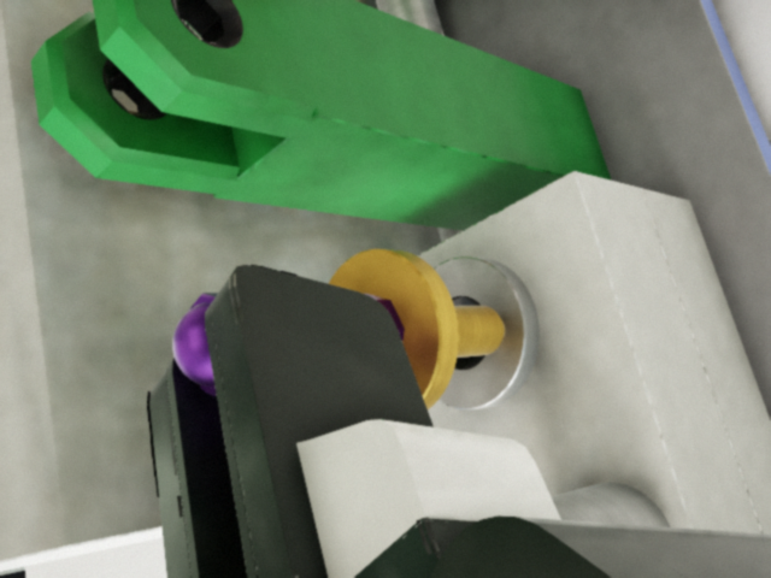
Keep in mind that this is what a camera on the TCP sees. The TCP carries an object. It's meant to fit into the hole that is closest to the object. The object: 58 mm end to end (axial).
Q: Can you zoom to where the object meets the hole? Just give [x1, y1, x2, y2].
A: [360, 190, 620, 450]
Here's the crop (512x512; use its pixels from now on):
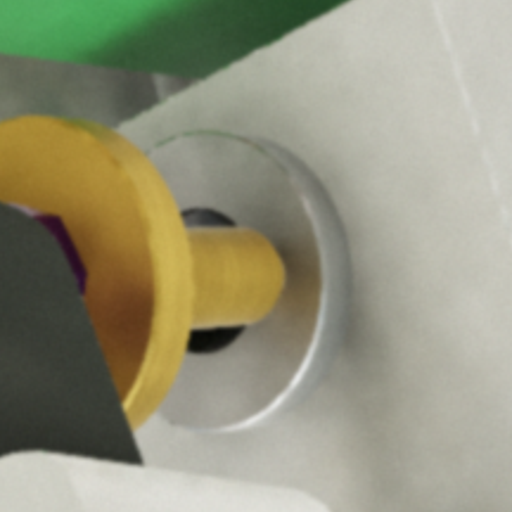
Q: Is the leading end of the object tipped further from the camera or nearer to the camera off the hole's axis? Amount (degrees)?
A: further, 0.9°
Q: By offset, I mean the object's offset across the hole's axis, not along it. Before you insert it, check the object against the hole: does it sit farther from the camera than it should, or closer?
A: Closer
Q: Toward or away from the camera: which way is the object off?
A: Toward the camera
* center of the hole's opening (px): [198, 280]
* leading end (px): [262, 274]
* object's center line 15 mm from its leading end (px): [145, 280]
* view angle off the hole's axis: 39.1°
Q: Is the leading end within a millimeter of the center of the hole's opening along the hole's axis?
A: yes
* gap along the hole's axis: 0.5 mm
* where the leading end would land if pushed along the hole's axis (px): [265, 274]
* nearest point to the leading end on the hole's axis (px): [195, 280]
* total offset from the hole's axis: 7.1 mm
